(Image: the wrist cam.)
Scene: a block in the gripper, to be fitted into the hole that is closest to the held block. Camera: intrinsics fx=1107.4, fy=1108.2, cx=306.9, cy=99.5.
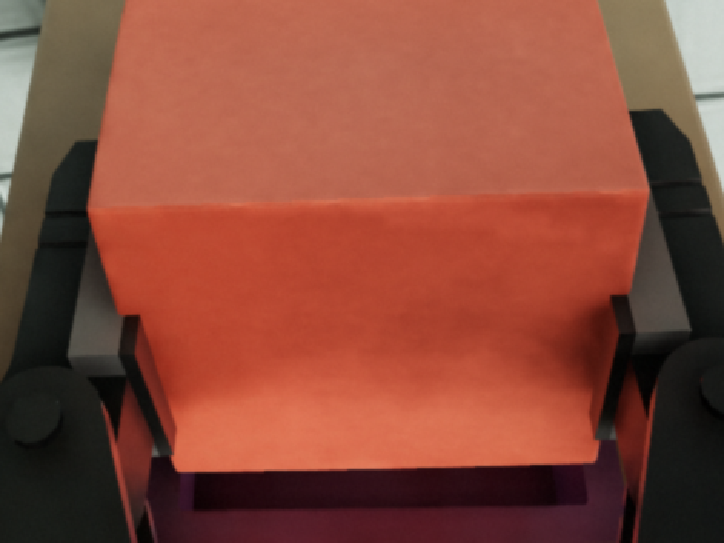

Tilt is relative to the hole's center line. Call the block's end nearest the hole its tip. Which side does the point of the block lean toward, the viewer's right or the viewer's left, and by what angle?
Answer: The viewer's right, 5°

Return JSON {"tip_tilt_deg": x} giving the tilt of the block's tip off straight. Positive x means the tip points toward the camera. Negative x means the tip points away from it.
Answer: {"tip_tilt_deg": 6}

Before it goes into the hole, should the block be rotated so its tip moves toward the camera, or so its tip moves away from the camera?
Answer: It should be rotated so its tip moves away from the camera.

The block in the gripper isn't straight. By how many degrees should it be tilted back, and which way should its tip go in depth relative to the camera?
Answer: 6°, tip away from the camera
